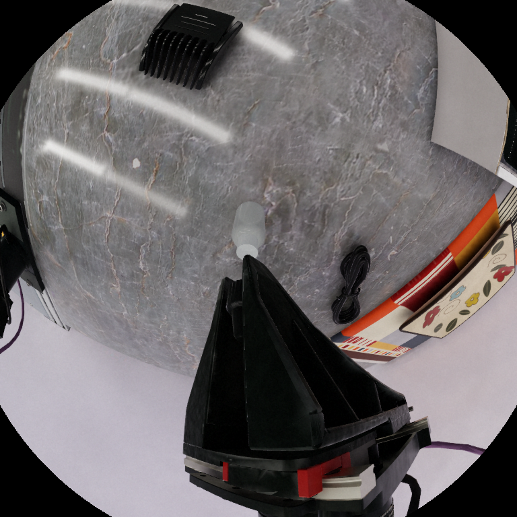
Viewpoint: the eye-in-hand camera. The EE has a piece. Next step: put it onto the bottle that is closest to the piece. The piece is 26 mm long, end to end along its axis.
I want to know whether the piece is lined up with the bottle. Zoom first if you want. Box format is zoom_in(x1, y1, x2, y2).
zoom_in(160, 230, 330, 400)
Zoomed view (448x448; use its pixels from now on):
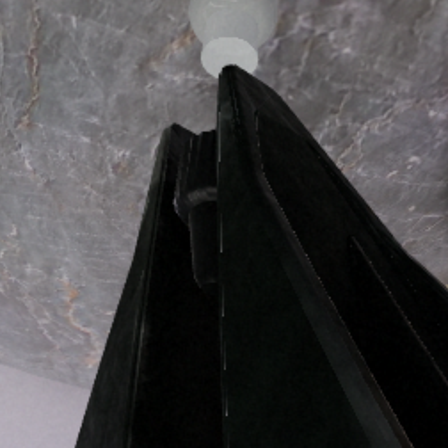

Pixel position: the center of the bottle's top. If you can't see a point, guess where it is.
(229, 59)

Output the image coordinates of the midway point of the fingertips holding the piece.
(255, 130)

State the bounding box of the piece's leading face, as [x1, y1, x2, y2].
[180, 128, 266, 183]

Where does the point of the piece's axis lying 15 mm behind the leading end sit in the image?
(219, 230)

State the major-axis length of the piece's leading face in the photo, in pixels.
87 px

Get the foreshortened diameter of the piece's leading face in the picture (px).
55 px

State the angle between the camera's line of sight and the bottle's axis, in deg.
40°

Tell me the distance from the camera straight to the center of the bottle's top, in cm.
11.0 cm

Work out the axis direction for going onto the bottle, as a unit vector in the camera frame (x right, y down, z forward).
[0.01, -0.67, 0.75]

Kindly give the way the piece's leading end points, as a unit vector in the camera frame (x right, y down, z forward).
[0.00, -0.66, 0.75]

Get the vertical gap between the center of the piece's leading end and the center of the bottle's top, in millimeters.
23.5 mm

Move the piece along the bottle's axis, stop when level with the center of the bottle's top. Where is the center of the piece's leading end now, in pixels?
(229, 69)

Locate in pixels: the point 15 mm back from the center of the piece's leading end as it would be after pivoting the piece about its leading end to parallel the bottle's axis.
(218, 230)

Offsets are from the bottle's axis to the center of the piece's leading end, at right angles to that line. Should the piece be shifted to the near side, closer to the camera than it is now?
Yes

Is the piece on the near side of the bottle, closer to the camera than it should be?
No
